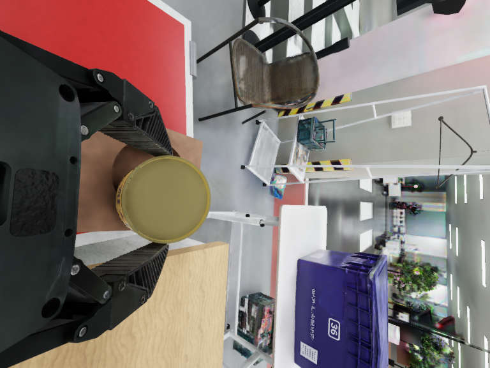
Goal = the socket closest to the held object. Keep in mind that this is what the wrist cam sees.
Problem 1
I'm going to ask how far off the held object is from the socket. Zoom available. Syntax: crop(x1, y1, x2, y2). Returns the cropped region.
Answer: crop(30, 90, 240, 300)
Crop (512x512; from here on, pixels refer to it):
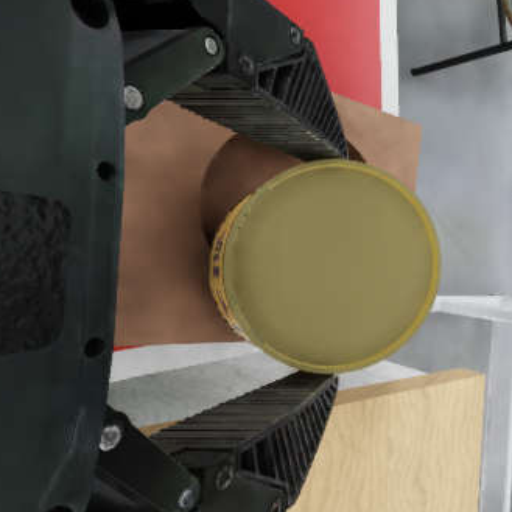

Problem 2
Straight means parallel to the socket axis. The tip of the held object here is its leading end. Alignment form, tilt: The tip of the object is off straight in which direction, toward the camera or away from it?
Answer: The tip is off straight by 11° away from the camera.

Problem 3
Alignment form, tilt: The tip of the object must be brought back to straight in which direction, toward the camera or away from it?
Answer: The tip must be brought back 11° toward the camera.

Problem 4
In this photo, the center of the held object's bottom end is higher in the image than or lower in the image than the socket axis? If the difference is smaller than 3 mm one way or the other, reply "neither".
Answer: lower

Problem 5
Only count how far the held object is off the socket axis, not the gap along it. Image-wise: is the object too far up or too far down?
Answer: Too far down

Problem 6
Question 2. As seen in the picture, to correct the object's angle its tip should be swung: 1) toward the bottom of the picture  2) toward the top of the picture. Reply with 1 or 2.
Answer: 2

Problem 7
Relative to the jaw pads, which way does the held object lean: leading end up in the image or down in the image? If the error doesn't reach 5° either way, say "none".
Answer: none

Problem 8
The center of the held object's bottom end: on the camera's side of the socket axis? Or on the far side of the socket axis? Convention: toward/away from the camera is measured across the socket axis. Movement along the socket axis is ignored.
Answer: far side

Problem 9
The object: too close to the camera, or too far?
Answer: Too far
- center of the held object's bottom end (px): (314, 265)
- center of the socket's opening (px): (302, 208)
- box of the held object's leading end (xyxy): [208, 176, 398, 357]
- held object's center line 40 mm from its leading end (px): (347, 264)
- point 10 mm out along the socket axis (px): (313, 207)
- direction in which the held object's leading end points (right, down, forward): [-0.63, 0.07, 0.78]
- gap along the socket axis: 8 mm
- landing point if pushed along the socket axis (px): (305, 264)
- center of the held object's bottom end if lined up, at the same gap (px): (311, 207)
